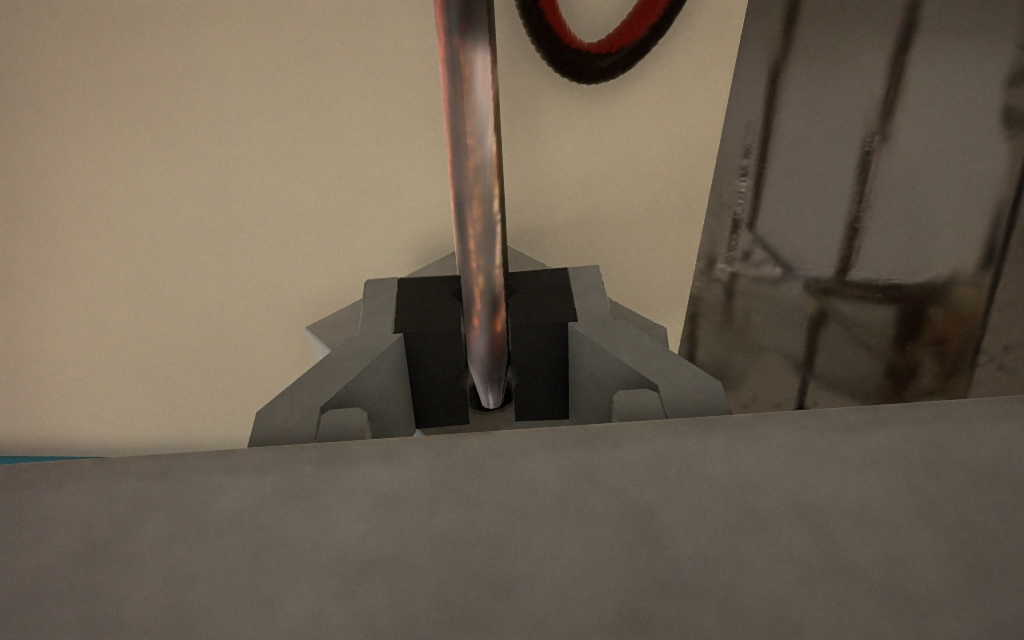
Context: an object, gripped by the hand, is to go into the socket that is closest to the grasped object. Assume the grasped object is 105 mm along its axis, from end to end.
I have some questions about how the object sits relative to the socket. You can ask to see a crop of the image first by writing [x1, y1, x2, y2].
[340, 190, 640, 490]
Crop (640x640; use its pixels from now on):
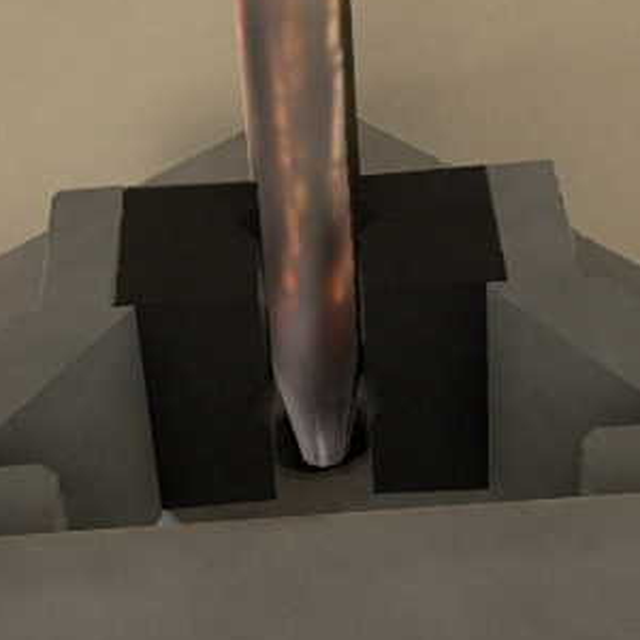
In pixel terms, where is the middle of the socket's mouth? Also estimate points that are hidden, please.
(321, 436)
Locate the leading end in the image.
(325, 453)
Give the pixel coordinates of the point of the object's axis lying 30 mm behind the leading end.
(297, 97)
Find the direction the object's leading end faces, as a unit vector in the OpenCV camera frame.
[0.05, 0.88, 0.47]
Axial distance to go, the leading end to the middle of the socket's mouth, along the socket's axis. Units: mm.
5.4 mm
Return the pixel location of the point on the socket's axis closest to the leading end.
(307, 384)
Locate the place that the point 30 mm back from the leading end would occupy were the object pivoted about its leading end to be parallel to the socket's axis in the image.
(234, 119)
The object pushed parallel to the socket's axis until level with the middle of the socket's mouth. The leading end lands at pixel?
(339, 507)
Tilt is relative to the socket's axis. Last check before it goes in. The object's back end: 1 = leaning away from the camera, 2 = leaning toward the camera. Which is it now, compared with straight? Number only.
1
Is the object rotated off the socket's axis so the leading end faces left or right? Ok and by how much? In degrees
left, 9.1°
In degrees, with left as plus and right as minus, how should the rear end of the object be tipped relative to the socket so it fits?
+9.1°
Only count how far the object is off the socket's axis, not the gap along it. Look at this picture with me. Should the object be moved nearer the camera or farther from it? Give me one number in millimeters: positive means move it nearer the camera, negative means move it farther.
-9.7 mm
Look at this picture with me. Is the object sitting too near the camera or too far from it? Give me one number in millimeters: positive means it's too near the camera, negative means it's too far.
+9.7 mm
